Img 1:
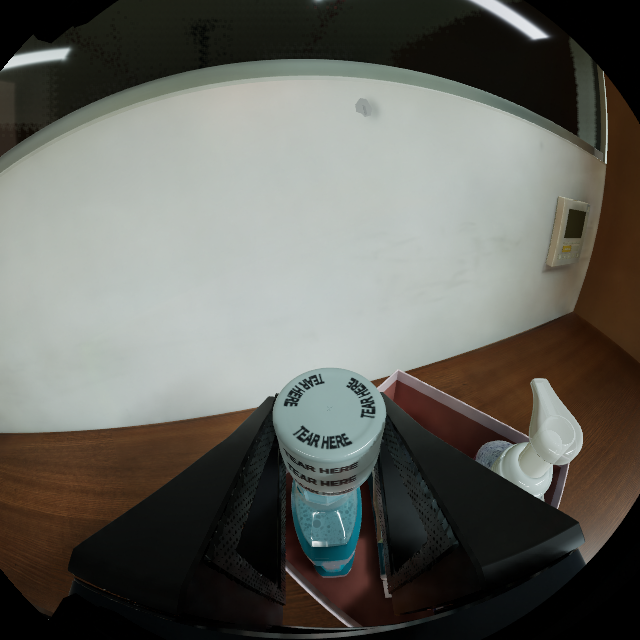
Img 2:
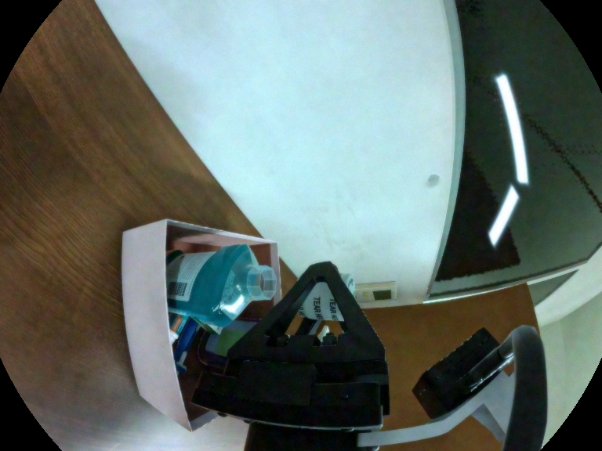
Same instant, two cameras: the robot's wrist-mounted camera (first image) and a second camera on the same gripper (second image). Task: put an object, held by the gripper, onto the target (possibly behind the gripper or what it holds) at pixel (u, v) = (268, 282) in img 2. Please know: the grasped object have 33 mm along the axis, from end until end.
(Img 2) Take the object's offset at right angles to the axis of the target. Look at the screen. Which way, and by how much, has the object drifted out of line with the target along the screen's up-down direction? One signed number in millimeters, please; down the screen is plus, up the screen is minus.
+8.4 mm

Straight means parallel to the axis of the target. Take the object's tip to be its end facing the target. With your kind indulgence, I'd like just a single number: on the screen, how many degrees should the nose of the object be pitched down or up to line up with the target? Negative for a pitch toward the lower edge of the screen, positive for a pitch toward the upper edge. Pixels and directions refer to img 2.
-5°

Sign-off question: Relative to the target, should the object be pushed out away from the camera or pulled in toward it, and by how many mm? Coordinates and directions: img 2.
Out away from the camera, 1.2 mm

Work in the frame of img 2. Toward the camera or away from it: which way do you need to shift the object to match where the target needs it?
Away

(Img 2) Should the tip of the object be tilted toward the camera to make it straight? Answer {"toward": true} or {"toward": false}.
{"toward": true}

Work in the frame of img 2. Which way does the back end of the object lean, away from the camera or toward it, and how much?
Toward the camera, 3 degrees.
